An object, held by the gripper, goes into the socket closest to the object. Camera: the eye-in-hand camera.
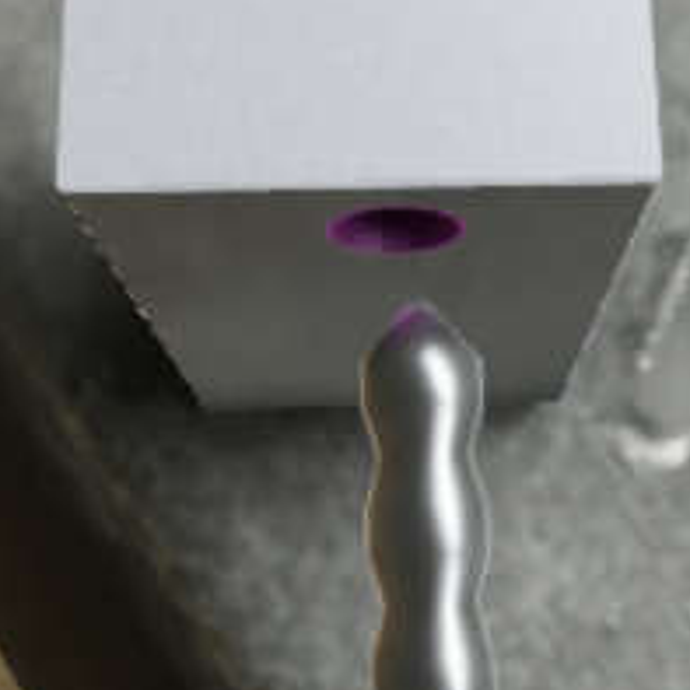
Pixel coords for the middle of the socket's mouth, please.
(396, 230)
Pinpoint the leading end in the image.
(418, 290)
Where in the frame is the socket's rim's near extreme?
(395, 207)
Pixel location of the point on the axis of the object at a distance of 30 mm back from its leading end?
(432, 656)
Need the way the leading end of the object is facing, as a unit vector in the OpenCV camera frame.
[-0.04, -0.98, 0.18]
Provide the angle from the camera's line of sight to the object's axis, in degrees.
77°
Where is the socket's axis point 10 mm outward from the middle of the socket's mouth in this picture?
(398, 337)
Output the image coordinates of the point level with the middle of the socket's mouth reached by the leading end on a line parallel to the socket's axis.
(416, 202)
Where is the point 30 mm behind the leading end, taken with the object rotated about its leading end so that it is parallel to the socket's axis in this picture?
(426, 656)
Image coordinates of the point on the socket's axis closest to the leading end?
(398, 314)
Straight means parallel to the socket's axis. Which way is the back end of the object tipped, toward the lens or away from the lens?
Away from the lens
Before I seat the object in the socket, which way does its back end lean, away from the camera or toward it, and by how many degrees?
Away from the camera, by 5 degrees.
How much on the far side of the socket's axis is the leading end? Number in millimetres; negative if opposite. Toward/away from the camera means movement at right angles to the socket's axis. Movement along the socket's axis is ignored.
-7.2
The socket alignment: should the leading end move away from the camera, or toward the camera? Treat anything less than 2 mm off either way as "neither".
away
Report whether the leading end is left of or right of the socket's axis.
right
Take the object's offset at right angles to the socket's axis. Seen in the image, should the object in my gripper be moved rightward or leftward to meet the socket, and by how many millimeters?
Leftward, 1.8 mm
